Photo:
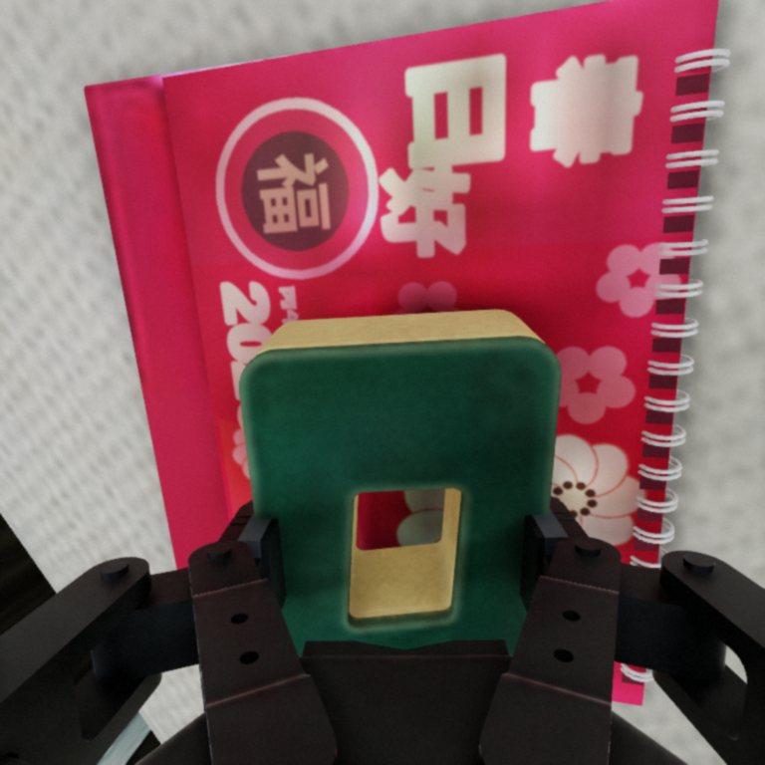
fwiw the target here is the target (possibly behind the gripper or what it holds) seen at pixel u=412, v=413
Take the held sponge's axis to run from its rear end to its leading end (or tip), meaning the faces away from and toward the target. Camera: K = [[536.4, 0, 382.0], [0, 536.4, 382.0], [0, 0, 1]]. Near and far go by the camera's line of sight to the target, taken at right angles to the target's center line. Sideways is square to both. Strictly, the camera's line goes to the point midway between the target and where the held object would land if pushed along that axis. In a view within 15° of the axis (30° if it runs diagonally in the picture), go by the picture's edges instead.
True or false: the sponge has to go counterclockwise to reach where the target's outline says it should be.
True.
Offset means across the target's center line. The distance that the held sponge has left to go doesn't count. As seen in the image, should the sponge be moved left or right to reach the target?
Left
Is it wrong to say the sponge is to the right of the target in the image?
No
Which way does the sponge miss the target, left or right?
right
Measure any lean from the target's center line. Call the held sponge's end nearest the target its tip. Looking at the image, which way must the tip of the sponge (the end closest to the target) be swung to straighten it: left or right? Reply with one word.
right
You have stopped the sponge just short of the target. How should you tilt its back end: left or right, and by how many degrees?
Left, 13°
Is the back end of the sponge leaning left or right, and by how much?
Right, 13°
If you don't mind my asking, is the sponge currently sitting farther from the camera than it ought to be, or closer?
farther
